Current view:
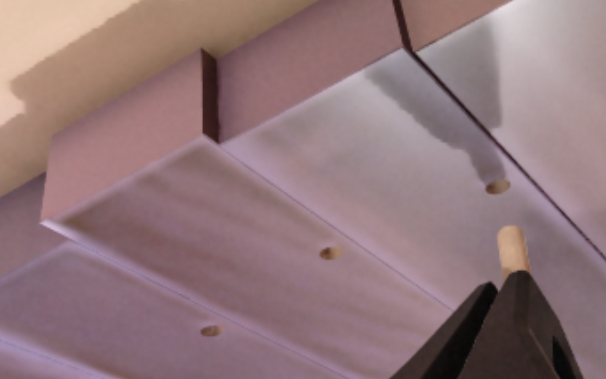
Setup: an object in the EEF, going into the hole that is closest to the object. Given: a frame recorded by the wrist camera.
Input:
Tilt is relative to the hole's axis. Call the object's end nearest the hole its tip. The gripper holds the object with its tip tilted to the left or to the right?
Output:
The tip is tilted to the right.
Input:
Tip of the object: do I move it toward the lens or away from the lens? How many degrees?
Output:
Toward the lens, 9.8°
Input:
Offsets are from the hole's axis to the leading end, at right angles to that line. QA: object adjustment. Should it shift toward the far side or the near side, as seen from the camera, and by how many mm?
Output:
Near side, 3.6 mm
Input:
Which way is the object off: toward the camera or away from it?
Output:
Away from the camera, 3.6 mm.
